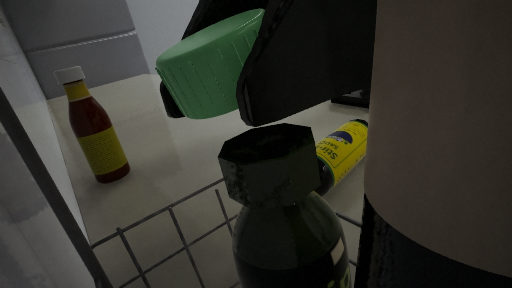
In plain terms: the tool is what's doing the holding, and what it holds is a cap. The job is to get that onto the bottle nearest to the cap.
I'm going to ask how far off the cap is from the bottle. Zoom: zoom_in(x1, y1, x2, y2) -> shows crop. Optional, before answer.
zoom_in(120, 20, 340, 240)
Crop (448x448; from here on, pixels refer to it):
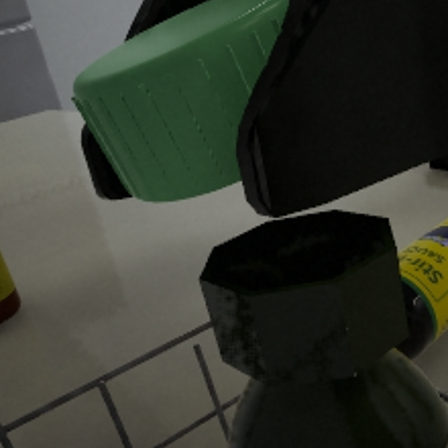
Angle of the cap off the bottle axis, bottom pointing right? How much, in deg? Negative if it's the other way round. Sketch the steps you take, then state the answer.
Bottom at (233, 138)
10 mm back along its center line: (205, 79)
If it were straight, that would be at (218, 73)
The difference has a component of 13.3 px left
At about 6.68 px/mm, that's 13.3 / 6.68 = 2.0 mm
Its top leans asin(2.0 / 10) = 12° that way, so its bottom points right
So: 12
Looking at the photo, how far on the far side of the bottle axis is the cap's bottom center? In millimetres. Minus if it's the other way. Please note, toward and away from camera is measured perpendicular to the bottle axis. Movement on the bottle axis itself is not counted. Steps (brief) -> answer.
Bottom at (233, 138), bottle at (295, 246)
Gap along the axis ≈ 16.5 mm
Pushed straight on, it lands at (255, 234)
Its miss has a component of 20.1 px away from the camera
Scale that way ≈ 2.24 px/mm
Offset = 20.1 / 2.24 = 9.0 mm
So: 9.0
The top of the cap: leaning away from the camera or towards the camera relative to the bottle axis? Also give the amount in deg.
8° towards
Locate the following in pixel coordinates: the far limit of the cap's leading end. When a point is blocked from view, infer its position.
(226, 107)
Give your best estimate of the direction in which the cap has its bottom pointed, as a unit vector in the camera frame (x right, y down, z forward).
[0.38, 0.79, 0.49]
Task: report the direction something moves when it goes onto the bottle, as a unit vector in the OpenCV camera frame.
[0.20, 0.90, 0.38]
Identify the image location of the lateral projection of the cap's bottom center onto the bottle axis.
(274, 141)
